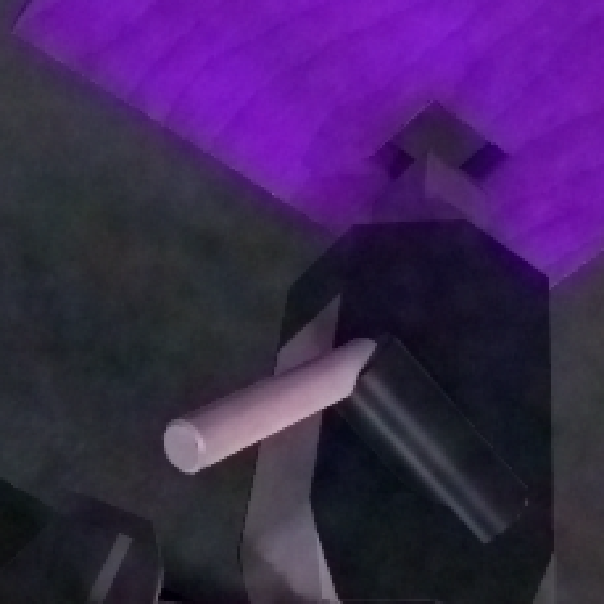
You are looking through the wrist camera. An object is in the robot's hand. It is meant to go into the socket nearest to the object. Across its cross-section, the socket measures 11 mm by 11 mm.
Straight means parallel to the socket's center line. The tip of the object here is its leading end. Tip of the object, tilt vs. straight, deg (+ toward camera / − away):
-4°
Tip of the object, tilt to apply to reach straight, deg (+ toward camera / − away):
4°
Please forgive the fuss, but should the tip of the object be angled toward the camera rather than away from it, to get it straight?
Yes
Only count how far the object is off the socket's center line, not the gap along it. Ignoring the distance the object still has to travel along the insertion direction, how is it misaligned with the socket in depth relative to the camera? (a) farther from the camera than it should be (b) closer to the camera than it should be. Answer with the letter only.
a
